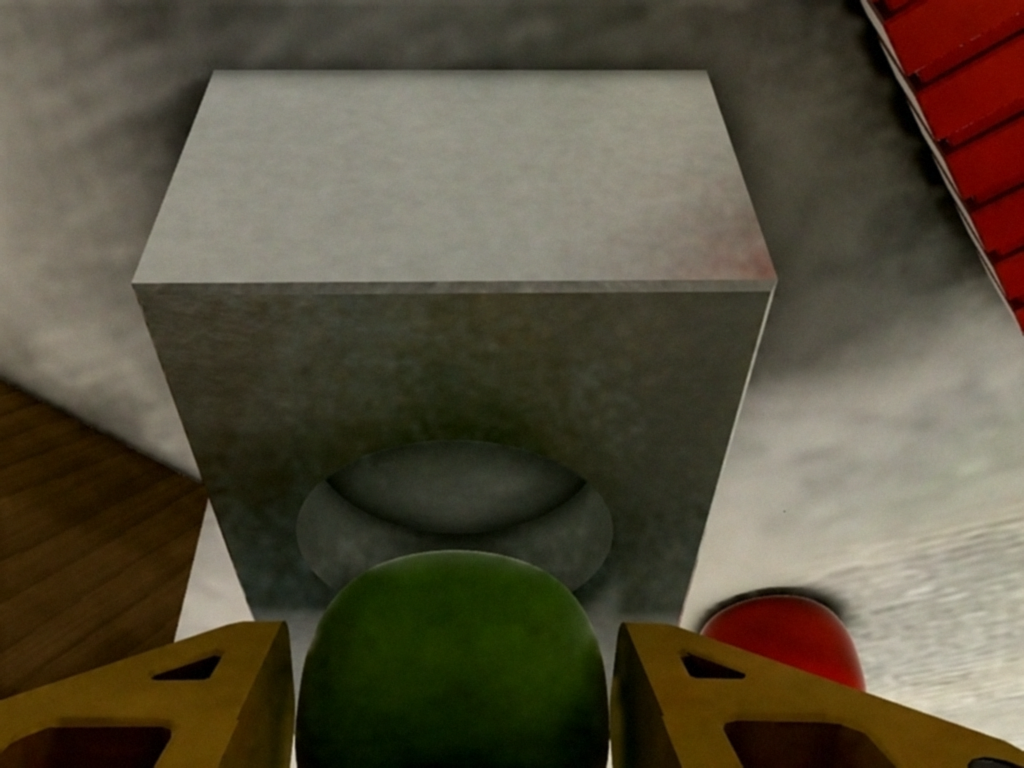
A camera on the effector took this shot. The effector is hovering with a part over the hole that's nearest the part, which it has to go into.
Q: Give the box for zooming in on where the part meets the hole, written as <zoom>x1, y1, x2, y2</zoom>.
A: <zoom>40, 168, 640, 768</zoom>
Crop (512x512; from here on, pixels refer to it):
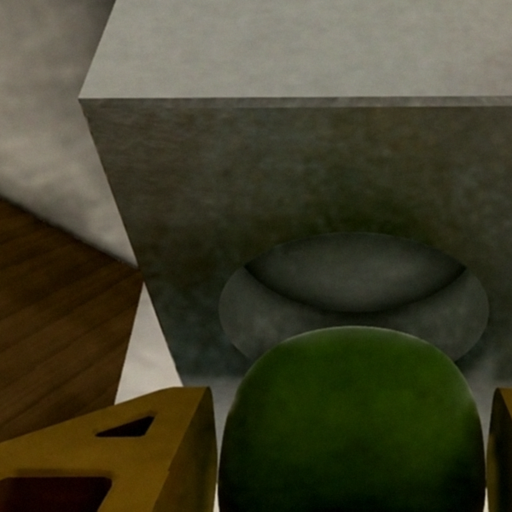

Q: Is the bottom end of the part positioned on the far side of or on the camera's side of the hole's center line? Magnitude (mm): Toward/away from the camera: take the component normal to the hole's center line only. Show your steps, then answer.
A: Leading end at (355, 379), hole at (354, 318)
Gap along the axis ≈ 4.8 mm
Pushed straight in, it lands at (355, 344)
Its miss has a component of 25.3 px away from the camera
Scale that way ≈ 4.68 px/mm
Offset = 25.3 / 4.68 = 5.4 mm
Answer: 5.4 mm to the far side

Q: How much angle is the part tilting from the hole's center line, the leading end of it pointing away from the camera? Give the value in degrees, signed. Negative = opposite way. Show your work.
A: Leading end at (355, 379)
10 mm back along its center line: (353, 461)
If it were straight, that would be at (354, 460)
The difference has a component of 0.9 px away from the camera
At about 4.05 px/mm, that's 0.9 / 4.05 = 0.2 mm
Its rear end leans asin(0.2 / 10) = 1° that way, so its leading end points towards the camera
Answer: -1

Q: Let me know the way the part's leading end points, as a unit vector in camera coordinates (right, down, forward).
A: [-0.02, -0.74, 0.67]

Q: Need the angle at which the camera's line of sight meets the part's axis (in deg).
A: 61

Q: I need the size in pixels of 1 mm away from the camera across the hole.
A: 4.9

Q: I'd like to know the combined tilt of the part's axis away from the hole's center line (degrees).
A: 1
